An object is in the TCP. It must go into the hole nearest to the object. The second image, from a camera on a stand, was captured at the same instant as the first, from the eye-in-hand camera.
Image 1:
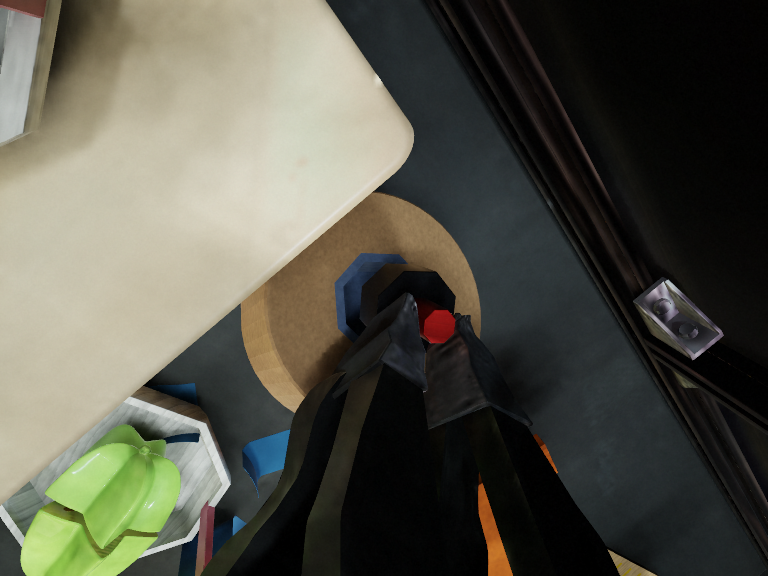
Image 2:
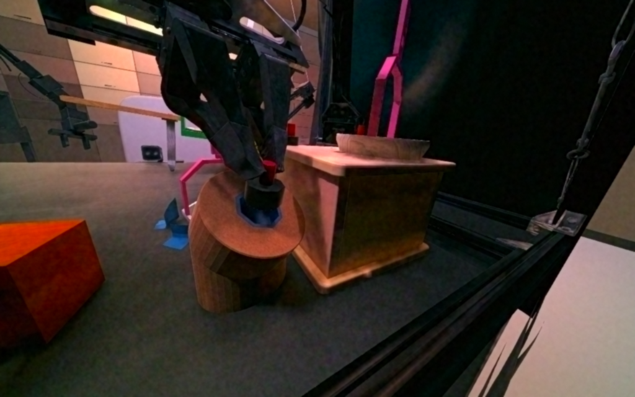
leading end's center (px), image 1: [397, 302]
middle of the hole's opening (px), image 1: [385, 304]
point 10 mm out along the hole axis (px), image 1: [400, 299]
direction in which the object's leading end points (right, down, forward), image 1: [-0.36, -0.19, 0.92]
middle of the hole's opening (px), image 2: [260, 207]
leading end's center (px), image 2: [263, 201]
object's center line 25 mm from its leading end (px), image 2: [268, 167]
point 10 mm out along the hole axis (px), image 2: [265, 199]
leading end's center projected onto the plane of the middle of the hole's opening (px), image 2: [259, 207]
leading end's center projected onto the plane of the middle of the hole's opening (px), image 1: [386, 306]
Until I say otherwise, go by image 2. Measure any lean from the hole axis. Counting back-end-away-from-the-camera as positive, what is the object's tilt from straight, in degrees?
12 degrees
